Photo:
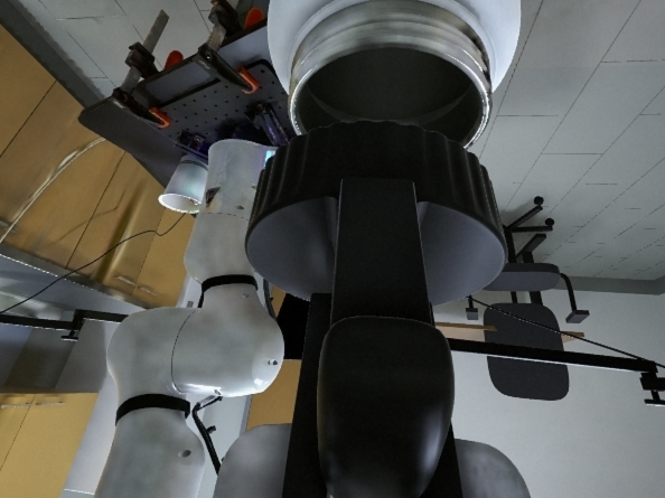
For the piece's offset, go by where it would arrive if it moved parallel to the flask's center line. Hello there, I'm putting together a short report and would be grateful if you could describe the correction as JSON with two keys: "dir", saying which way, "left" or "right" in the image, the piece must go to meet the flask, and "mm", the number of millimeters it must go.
{"dir": "right", "mm": 3.5}
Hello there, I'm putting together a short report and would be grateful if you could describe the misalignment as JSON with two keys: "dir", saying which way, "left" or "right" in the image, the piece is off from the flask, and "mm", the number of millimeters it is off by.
{"dir": "left", "mm": 3.5}
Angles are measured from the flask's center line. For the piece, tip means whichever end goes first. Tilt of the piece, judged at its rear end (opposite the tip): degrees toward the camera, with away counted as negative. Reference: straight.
8.3°
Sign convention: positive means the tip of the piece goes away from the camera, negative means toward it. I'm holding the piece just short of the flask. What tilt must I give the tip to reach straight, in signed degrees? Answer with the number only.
-8.3
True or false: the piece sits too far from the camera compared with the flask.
True
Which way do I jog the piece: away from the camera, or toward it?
toward
